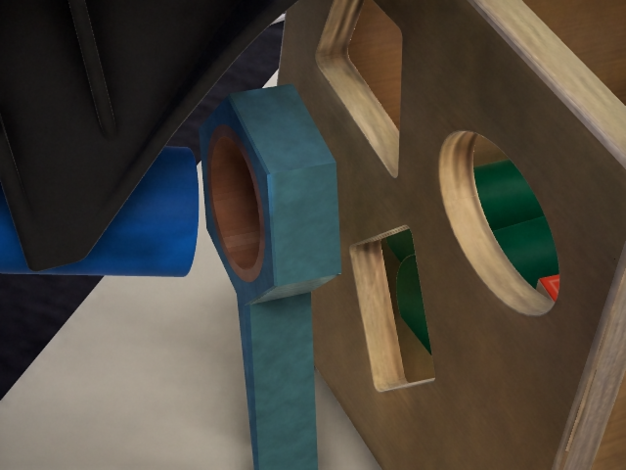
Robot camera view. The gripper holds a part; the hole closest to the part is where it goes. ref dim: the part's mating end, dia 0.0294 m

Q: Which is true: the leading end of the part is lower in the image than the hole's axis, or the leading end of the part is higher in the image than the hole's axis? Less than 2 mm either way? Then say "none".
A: none
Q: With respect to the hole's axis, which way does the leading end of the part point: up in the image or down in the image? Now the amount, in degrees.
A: Down, 12 degrees
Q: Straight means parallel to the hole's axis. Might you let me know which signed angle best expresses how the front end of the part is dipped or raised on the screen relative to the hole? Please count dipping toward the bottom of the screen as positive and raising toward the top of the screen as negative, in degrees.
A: +12°
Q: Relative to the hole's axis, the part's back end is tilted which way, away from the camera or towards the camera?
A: Away
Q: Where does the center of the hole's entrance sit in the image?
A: (234, 203)
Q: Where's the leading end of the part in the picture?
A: (187, 212)
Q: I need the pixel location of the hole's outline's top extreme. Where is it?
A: (222, 136)
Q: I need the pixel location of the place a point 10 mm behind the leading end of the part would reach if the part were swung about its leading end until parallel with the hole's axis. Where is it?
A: (145, 219)
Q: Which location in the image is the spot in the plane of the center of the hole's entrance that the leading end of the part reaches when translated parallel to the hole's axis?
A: (234, 203)
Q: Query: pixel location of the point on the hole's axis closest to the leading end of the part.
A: (187, 212)
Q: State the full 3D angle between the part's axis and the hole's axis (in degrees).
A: 13 degrees
